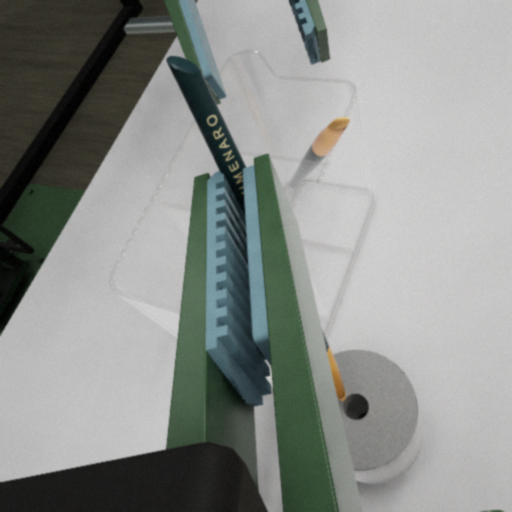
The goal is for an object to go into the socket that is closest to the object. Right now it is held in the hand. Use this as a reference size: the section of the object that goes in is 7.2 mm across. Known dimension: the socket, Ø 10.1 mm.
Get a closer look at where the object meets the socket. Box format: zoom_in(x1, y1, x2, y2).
zoom_in(280, 350, 380, 450)
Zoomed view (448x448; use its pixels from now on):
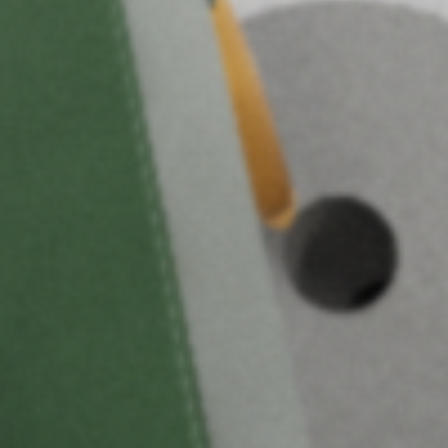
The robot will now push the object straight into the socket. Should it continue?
No. Tilt the object's upper end 11° toward the bottom of the picture, pivoting on its bottom. Shift the object 4.4 mm right and 2.4 mm toward the bottom of the picture. Then slide it straight in.
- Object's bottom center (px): (285, 228)
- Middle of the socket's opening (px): (339, 253)
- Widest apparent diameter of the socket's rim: 118 px
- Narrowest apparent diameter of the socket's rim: 115 px
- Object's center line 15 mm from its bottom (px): (249, 151)
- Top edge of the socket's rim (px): (333, 195)
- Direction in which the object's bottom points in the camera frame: [0.32, 0.63, 0.71]
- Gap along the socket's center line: 0.3 mm
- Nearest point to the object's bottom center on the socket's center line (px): (338, 252)
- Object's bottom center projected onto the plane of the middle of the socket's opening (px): (286, 229)
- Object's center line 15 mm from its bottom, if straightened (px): (255, 184)
